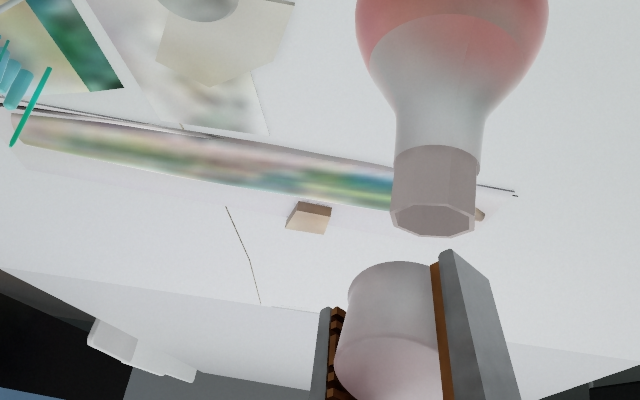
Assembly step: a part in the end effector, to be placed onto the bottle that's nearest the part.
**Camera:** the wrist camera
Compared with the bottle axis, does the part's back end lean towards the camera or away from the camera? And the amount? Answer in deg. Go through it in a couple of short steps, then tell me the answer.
If it were straight, the part would be seen about 75° from end-on
It's seen about 47° from end-on
Its back end leans 75 - 47 = 28° towards the camera, so its leading end points away from the camera
So: 28° towards

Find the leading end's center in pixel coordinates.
[406, 306]

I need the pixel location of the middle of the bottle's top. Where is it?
[431, 221]

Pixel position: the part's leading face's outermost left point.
[347, 298]

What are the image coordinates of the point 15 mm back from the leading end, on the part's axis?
[400, 353]

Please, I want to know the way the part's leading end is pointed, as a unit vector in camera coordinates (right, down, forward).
[0.24, -0.57, 0.79]

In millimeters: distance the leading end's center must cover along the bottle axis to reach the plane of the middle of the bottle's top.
25.0 mm

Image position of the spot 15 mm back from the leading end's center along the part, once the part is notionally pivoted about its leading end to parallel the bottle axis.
[401, 365]
